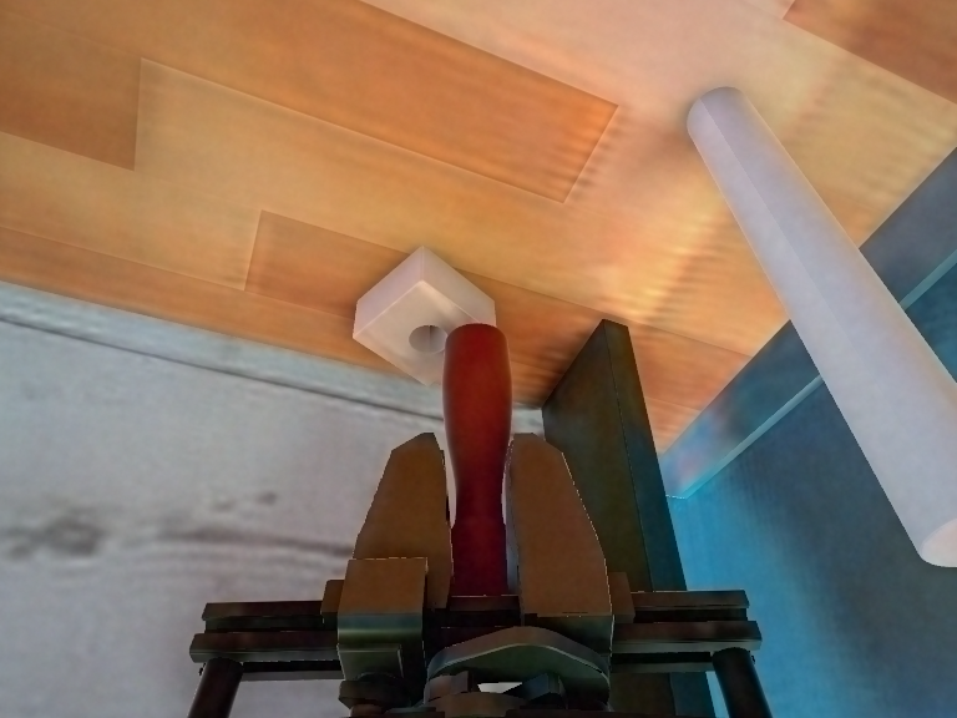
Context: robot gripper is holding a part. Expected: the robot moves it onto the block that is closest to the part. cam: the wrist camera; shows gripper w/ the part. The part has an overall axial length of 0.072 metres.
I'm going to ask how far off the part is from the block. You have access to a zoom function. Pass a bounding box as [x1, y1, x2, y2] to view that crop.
[280, 200, 670, 590]
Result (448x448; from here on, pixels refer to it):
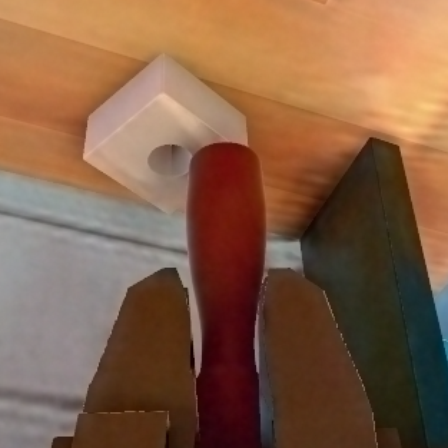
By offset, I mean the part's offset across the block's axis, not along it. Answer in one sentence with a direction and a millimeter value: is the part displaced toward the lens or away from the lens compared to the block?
It is displaced 4 mm toward the lens.
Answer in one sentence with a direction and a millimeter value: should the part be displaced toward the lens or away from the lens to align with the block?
It should be displaced 4 mm away from the lens.
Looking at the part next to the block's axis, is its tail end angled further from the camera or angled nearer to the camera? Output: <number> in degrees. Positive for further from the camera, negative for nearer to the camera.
7
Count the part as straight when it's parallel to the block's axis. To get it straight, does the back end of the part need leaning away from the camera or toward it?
Toward the camera
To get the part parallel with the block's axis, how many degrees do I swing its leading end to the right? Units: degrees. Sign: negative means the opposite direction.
-1
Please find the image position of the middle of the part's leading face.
(225, 164)
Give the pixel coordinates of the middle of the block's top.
(166, 159)
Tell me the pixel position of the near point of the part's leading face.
(225, 140)
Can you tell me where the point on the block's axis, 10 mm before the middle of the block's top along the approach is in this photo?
(165, 188)
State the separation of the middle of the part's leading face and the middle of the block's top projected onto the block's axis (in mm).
7 mm
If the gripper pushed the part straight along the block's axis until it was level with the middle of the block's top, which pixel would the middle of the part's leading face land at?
(224, 145)
